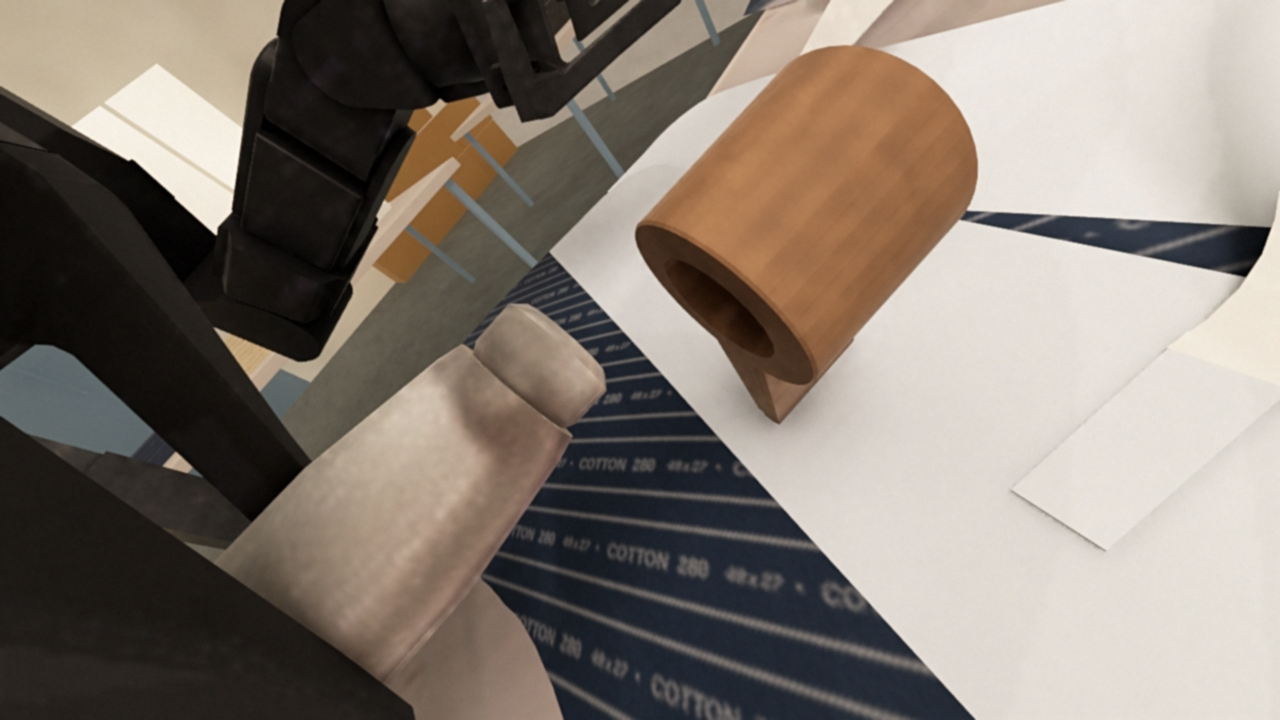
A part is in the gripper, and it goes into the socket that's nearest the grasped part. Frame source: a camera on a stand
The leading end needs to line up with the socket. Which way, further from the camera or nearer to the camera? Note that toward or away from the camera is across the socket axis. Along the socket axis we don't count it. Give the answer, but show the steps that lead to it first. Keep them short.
Leading end at (565, 340), socket at (716, 310)
Gap along the axis ≈ 24.1 mm
Pushed straight in, it lands at (656, 242)
Its miss has a component of 7.7 px nearer to the camera
Scale that way ≈ 1.41 px/mm
Offset = 7.7 / 1.41 = 5.5 mm
Final answer: Further

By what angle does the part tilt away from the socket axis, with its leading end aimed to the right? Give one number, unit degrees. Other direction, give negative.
-2

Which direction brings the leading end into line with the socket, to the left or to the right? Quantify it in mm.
17.0 mm right

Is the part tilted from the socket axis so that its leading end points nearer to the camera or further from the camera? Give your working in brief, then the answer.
Leading end at (565, 340)
50 mm back along its center line: (347, 579)
If it were straight, that would be at (372, 549)
The difference has a component of 44.1 px nearer to the camera
At about 5.17 px/mm, that's 44.1 / 5.17 = 8.5 mm
Its rear end leans asin(8.5 / 50) = 10° that way, so its leading end points further from the camera
Final answer: Further
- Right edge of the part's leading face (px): (611, 379)
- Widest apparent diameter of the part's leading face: 121 px
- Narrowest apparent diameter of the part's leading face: 14 px
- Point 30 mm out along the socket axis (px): (613, 422)
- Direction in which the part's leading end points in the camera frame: [0.64, -0.75, 0.20]
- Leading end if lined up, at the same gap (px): (634, 400)
